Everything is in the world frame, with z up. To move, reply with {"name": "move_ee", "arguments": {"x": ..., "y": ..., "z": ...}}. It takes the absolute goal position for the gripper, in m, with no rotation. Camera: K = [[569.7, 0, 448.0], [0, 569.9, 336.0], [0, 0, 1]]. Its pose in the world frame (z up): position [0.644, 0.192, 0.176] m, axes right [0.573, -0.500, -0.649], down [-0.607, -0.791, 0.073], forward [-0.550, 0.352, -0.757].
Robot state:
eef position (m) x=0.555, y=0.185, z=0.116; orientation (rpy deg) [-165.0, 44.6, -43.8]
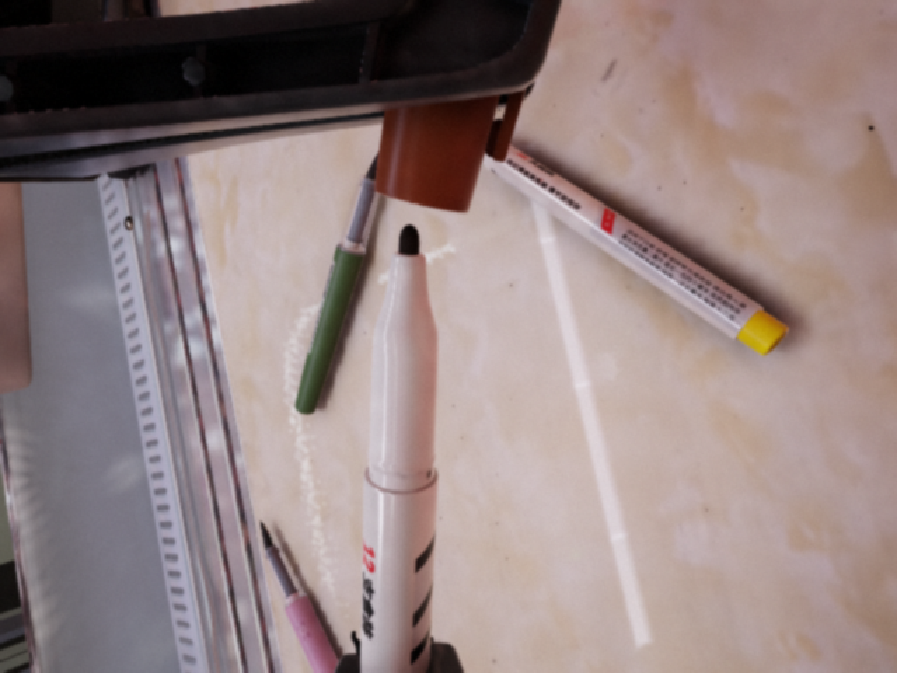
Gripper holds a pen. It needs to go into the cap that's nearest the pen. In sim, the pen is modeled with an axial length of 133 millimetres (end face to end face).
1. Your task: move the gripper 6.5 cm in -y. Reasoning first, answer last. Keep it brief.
Now at x=0.555, y=0.185, z=0.116
Move by x=0.000, y=-0.065, z=0.000
x: 0.555 + 0.000 = 0.555
y: 0.185 - 0.065 = 0.120
z: 0.116 + 0.000 = 0.116
Answer: {"name": "move_ee", "arguments": {"x": 0.555, "y": 0.120, "z": 0.116}}
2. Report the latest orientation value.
[-165.0, 44.6, -43.8]
